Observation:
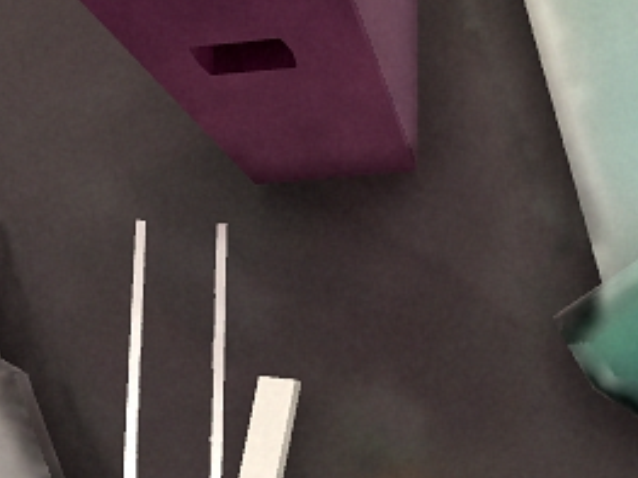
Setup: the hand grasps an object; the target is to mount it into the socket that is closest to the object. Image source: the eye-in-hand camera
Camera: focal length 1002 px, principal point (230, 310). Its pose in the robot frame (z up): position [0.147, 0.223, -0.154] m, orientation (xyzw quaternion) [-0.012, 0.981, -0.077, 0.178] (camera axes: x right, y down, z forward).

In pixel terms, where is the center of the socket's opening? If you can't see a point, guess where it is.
(244, 57)

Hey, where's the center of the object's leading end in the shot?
(181, 224)

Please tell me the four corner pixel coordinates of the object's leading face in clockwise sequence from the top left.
(136, 219), (226, 223), (225, 229), (136, 225)

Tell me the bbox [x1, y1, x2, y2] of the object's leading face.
[136, 219, 226, 229]

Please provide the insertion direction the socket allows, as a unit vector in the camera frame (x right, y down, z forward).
[0.03, -0.99, 0.16]

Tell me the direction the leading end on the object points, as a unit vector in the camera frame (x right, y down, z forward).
[0.01, -0.92, 0.38]

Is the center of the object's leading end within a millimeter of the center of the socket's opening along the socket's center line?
No

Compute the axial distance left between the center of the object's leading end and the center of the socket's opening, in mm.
17.6

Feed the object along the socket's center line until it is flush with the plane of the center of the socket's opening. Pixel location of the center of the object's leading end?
(187, 56)

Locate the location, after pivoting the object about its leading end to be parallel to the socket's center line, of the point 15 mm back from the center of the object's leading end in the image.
(176, 375)

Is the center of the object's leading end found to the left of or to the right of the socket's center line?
Left

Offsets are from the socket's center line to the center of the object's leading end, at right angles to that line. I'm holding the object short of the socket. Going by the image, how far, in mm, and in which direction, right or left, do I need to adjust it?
5.8 mm, right

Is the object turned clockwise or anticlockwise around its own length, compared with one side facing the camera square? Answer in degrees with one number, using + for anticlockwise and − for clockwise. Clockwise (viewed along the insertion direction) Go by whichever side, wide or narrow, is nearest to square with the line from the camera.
0

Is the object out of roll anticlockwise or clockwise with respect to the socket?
Clockwise

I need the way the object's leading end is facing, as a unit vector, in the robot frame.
[0.12, -0.97, -0.22]

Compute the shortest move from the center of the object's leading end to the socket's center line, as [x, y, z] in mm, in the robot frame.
[-5.5, -0.1, -2.0]

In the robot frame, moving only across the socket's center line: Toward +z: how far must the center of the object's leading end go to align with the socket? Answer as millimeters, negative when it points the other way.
-2.0

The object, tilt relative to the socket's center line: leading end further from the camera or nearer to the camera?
Further

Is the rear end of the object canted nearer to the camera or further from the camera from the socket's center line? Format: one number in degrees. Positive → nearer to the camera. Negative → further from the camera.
14

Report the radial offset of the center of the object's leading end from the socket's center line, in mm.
5.8
